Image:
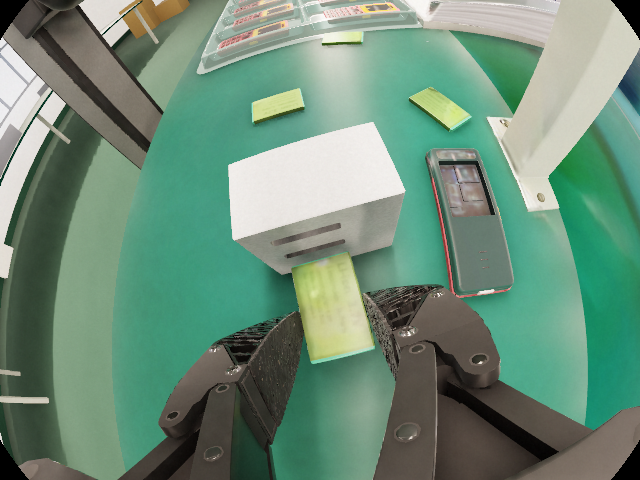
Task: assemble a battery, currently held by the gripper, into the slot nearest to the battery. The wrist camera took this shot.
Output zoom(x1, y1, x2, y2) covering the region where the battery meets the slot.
zoom(250, 210, 430, 390)
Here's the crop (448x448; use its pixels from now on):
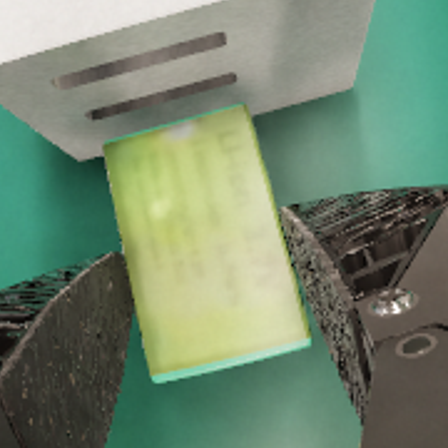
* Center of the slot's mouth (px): (160, 97)
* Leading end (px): (174, 124)
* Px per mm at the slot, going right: 4.3
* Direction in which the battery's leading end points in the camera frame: [-0.22, -0.88, 0.43]
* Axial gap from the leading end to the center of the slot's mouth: 7 mm
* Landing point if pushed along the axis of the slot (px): (167, 95)
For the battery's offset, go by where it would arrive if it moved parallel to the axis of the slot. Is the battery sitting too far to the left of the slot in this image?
No
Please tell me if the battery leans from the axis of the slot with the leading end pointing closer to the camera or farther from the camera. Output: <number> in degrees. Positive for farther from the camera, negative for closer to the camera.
4
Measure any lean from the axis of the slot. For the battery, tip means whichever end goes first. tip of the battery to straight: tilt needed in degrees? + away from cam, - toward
-4°
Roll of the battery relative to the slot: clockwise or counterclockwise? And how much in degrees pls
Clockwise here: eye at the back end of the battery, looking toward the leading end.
0°
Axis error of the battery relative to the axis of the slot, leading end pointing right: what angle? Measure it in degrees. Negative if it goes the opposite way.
0
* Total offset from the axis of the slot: 2 mm
